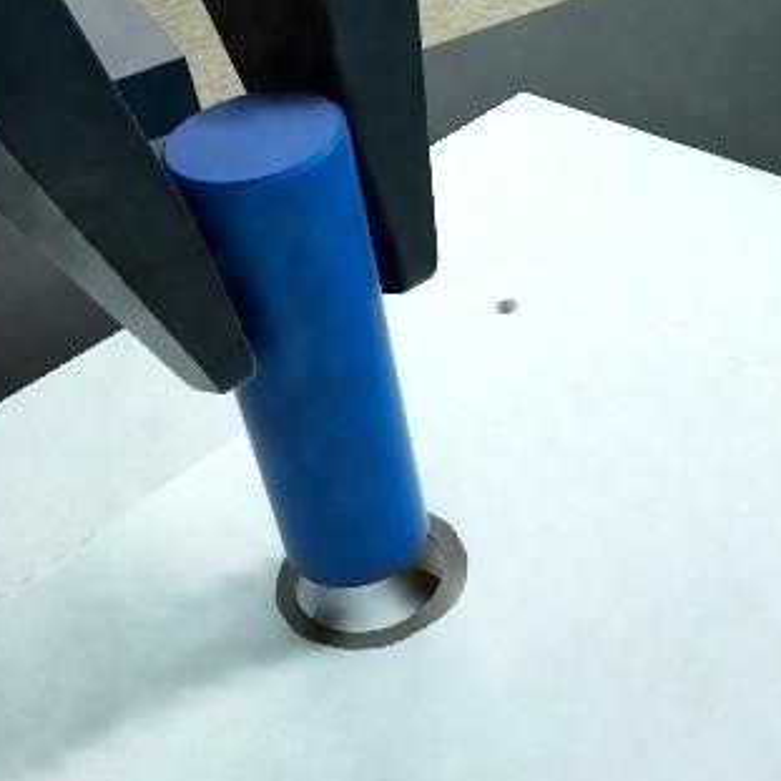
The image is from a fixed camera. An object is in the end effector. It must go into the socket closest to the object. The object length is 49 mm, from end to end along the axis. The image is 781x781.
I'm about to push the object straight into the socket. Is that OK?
Yes. It's lined up and straight, so guide it straight in.
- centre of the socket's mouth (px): [369, 572]
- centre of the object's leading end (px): [356, 535]
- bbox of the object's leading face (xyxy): [285, 483, 429, 591]
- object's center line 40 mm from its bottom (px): [275, 228]
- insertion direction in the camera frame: [0.18, 0.74, 0.64]
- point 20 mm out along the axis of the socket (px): [331, 440]
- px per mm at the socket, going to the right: 8.9
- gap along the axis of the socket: 6 mm
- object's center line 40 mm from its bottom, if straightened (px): [266, 223]
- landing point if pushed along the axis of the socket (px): [367, 572]
